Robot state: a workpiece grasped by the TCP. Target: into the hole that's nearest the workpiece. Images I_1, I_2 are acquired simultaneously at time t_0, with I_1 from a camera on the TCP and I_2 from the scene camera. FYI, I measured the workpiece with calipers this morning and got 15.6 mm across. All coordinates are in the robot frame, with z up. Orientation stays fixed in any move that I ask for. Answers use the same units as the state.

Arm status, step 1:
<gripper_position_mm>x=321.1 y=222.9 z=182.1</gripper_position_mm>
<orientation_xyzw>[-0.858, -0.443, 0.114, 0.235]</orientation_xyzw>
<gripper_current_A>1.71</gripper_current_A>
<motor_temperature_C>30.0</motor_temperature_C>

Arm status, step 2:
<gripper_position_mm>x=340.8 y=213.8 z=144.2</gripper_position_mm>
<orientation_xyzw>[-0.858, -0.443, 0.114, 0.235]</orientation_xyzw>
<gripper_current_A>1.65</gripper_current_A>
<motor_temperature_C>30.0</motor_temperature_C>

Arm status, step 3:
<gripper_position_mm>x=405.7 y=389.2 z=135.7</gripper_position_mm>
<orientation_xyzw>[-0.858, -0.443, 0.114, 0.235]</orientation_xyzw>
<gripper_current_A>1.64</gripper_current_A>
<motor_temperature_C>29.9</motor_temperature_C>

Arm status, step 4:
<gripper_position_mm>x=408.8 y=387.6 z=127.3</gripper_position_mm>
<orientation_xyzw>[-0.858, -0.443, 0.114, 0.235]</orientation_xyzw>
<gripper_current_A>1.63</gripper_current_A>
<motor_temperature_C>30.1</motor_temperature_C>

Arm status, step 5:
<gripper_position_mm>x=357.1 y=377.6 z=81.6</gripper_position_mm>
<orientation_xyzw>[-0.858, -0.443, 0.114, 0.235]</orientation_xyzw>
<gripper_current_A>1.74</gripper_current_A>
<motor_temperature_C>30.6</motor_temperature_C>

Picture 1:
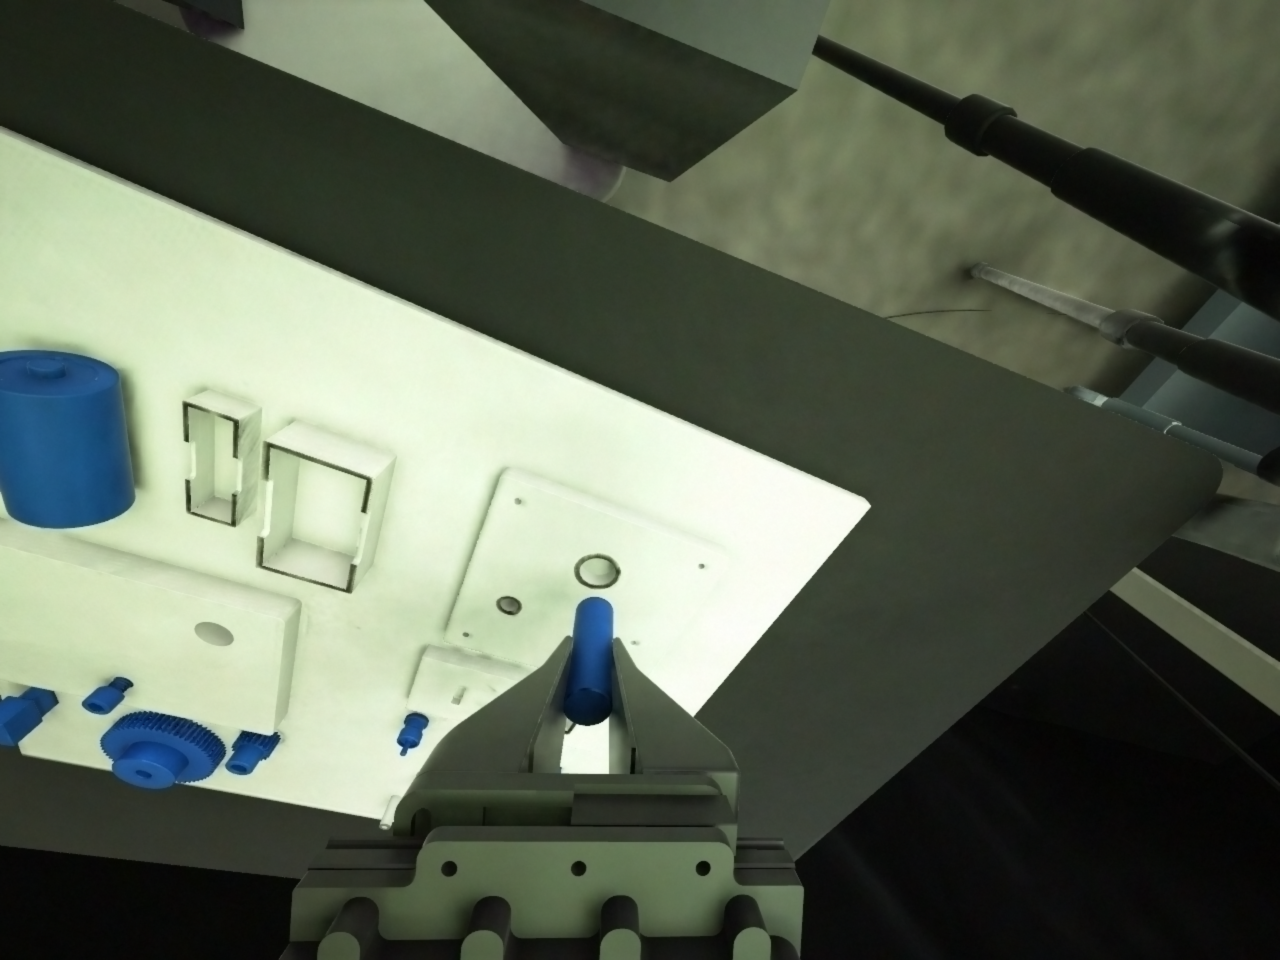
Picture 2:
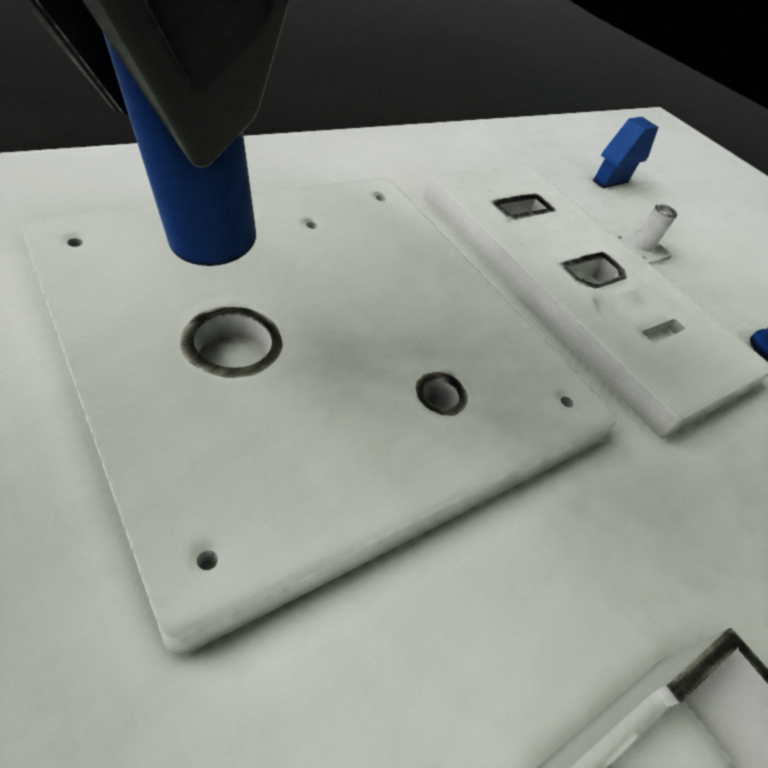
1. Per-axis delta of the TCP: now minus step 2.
x=16.3 y=163.8 z=-62.6
